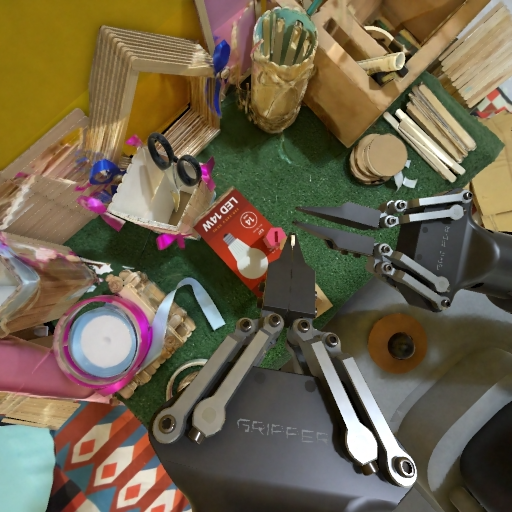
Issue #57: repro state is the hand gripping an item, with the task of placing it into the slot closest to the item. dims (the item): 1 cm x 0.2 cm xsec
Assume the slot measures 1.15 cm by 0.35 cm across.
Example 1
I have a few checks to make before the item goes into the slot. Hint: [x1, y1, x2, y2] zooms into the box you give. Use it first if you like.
[220, 210, 320, 310]
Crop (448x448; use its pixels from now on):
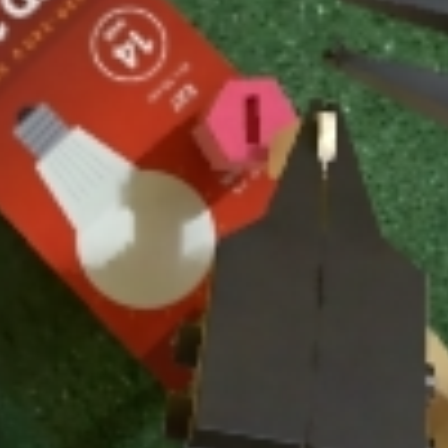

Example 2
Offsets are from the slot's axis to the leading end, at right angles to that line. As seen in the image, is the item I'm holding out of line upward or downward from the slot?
downward

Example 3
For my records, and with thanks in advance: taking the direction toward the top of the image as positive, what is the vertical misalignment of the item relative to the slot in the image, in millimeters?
-9 mm

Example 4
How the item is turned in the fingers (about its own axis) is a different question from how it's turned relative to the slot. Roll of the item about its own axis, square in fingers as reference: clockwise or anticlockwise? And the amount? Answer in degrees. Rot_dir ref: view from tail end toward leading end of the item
Anticlockwise, 3°

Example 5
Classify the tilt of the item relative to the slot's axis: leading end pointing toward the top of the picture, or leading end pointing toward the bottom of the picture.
Up

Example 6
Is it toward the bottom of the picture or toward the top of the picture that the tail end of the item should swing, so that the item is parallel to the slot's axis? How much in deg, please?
Up, 3°
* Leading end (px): [273, 155]
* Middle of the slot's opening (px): [251, 119]
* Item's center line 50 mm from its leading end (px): [288, 153]
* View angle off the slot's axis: 9°
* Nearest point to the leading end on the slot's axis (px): [252, 119]
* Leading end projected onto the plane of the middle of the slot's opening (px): [272, 156]
